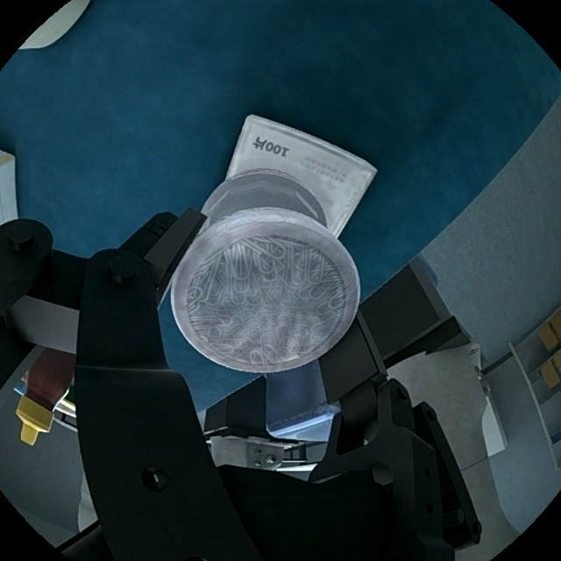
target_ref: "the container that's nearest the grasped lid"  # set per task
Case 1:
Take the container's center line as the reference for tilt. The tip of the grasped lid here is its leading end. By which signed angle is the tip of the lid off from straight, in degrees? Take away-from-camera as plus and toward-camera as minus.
+12°
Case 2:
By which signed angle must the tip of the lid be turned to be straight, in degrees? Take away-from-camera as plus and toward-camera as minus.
-12°
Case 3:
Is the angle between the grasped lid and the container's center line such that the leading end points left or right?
left
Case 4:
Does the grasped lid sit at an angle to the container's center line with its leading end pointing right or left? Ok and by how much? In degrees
left, 4°
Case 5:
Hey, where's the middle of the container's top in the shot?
[261, 246]
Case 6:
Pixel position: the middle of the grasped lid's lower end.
[265, 296]
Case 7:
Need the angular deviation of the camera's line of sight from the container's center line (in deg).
34°
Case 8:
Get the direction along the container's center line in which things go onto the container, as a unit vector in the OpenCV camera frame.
[-0.02, -0.67, 0.74]
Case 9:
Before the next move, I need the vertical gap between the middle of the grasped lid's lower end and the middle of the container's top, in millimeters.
31.0 mm
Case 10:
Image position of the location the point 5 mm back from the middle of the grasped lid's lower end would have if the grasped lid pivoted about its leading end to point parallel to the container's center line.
[265, 306]
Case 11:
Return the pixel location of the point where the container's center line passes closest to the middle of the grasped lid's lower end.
[257, 296]
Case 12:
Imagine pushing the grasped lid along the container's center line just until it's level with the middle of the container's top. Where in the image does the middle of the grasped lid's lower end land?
[267, 246]
